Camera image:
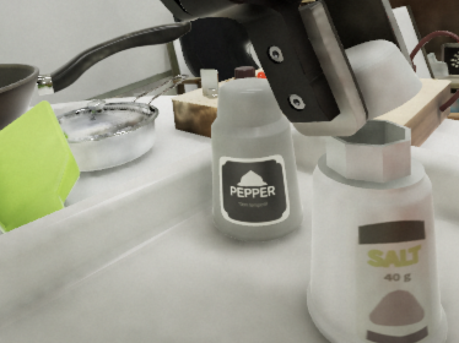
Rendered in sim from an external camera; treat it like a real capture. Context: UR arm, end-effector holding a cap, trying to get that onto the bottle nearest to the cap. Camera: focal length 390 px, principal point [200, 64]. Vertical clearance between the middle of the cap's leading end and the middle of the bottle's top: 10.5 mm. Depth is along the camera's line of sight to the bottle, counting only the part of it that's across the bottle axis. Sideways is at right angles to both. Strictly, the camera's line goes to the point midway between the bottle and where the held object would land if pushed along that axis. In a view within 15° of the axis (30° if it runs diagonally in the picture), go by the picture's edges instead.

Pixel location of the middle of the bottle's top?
[367, 131]

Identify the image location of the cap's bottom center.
[367, 102]

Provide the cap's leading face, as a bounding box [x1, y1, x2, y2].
[319, 78, 422, 127]

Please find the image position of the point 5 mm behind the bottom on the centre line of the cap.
[360, 87]

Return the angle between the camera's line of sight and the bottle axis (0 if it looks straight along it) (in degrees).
69

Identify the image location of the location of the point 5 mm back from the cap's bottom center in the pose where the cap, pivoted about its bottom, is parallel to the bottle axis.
[367, 86]

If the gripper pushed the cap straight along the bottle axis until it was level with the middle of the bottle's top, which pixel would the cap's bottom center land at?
[368, 133]

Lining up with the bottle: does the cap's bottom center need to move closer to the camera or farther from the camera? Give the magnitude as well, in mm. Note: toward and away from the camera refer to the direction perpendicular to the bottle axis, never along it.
2.4 mm farther

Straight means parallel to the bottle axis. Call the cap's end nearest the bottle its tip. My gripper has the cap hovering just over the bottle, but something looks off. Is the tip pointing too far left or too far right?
Too far right.

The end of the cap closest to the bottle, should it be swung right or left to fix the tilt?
It should be swung left.
